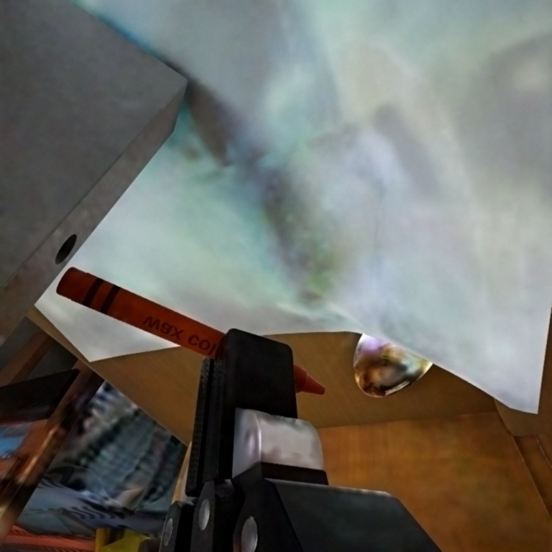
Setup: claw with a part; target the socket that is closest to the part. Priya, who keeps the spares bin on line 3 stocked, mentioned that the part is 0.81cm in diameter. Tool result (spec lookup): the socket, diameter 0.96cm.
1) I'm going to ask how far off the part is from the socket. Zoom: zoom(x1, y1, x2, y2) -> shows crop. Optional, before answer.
zoom(0, 160, 250, 410)
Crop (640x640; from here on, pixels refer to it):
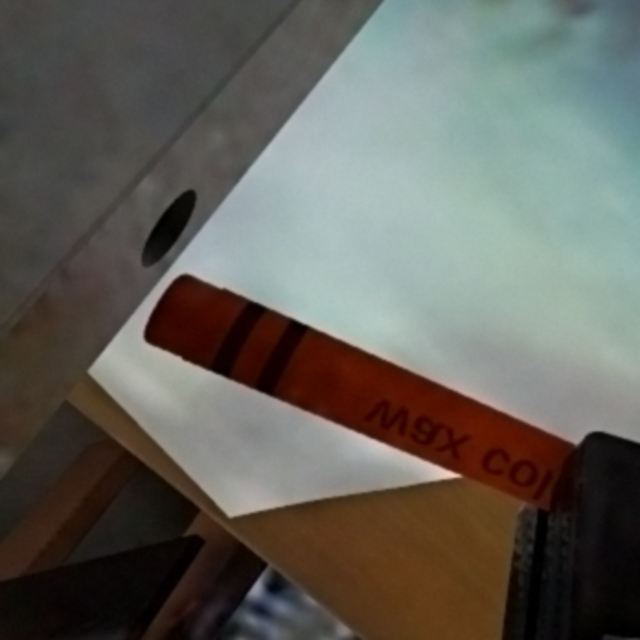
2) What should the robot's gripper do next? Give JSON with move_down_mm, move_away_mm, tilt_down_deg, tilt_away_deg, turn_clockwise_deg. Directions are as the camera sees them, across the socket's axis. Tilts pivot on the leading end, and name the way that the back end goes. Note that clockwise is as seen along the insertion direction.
{"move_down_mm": -7.3, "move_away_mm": 7.1, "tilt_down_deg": 2, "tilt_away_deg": -2, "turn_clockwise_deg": 0}
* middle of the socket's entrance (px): (169, 228)
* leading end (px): (163, 306)
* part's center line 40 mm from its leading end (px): (525, 462)
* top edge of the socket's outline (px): (194, 190)
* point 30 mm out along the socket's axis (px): (425, 356)
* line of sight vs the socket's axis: 74.8 deg
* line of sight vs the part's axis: 79.0 deg
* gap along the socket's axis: 5.3 mm
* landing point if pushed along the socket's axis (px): (109, 280)
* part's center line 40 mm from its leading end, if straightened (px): (521, 477)
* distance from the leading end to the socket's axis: 10.2 mm
